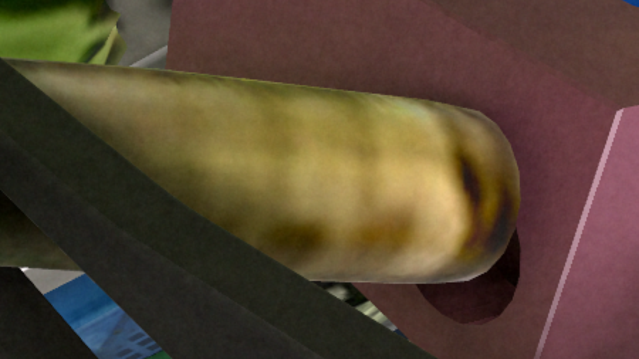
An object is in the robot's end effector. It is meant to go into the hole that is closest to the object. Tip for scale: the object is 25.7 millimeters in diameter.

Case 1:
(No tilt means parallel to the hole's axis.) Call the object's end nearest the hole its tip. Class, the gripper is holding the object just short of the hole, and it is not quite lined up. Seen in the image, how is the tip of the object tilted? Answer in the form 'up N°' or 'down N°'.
down 11.7°

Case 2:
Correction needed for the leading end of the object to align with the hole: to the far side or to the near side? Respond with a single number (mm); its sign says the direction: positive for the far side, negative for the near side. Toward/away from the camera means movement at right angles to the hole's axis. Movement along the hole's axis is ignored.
10.4

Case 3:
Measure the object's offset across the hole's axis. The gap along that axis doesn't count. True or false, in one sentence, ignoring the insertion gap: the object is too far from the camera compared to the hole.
False, it is not too far from the camera.

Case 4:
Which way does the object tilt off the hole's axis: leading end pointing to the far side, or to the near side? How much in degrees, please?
Far side, 3.4°
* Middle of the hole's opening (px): [453, 237]
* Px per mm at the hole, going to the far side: 4.3
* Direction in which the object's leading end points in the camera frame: [0.92, 0.09, 0.39]
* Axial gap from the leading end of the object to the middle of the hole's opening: 4.8 mm
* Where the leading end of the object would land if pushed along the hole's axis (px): [490, 189]
